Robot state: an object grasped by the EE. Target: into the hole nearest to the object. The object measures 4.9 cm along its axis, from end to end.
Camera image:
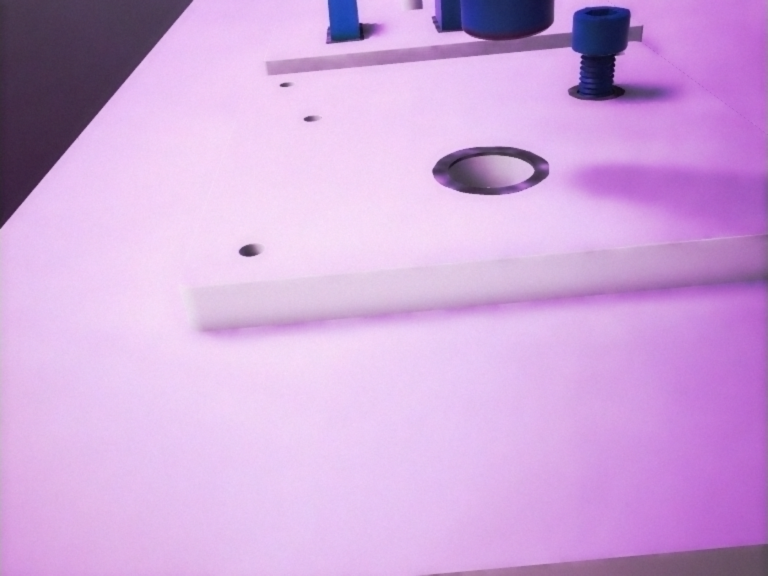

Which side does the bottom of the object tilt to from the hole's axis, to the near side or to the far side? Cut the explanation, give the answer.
far side
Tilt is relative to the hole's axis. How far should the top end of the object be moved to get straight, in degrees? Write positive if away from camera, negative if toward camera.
+3.9°
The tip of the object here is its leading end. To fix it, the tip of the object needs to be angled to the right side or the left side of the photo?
It needs to be angled to the left side.
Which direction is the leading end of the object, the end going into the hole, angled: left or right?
right
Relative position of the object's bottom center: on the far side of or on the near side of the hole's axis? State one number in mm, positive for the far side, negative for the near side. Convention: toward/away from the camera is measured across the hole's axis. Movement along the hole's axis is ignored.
0
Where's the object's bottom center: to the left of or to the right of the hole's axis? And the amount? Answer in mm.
3 mm right
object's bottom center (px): (507, 25)
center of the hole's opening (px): (490, 169)
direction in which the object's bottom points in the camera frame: [0.12, 0.79, 0.60]
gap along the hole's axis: 27 mm
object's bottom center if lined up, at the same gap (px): (491, 26)
